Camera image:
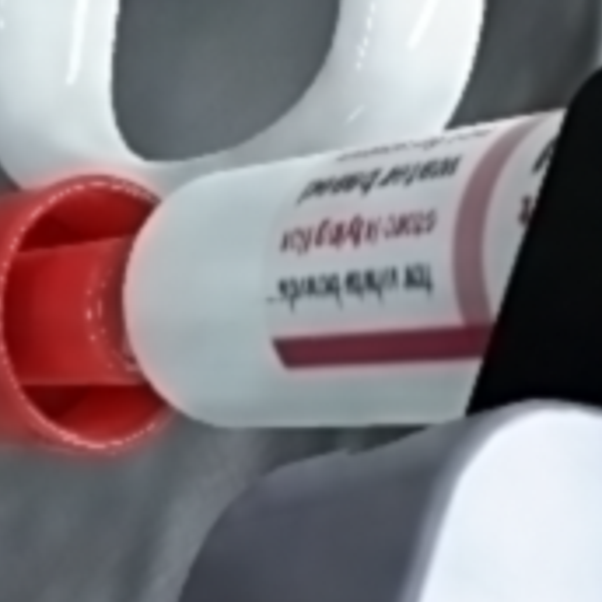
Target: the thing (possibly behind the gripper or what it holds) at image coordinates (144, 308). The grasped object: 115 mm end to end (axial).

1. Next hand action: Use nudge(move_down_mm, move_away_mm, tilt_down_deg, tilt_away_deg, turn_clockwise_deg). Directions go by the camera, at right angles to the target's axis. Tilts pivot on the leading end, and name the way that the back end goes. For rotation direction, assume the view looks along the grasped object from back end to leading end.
nudge(0.2, -5.8, 0, 9, 0)
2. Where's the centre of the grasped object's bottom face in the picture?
x=229, y=298
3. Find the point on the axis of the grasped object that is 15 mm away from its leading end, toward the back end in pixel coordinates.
x=345, y=287
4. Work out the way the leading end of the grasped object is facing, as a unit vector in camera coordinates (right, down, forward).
[-0.54, 0.25, 0.80]
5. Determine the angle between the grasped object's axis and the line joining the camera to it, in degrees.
29
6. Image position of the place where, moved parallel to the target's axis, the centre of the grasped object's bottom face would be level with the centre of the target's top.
x=211, y=299
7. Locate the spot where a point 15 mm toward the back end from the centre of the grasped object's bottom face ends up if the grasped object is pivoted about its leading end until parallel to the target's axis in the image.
x=375, y=286
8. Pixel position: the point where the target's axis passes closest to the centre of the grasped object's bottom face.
x=162, y=307
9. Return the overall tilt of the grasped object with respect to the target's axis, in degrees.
9
